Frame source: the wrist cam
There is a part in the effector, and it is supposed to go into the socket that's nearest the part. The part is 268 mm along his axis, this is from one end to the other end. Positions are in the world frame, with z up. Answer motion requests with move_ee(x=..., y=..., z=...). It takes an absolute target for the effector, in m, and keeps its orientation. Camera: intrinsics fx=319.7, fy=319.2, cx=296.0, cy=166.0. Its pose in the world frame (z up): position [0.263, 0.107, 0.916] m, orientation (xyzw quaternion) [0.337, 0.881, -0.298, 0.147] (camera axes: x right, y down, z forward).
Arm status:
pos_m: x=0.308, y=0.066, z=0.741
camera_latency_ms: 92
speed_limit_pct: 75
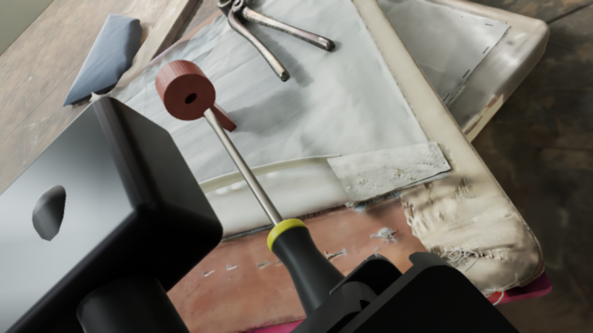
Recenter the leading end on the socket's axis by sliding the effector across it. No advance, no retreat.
move_ee(x=0.313, y=0.066, z=0.744)
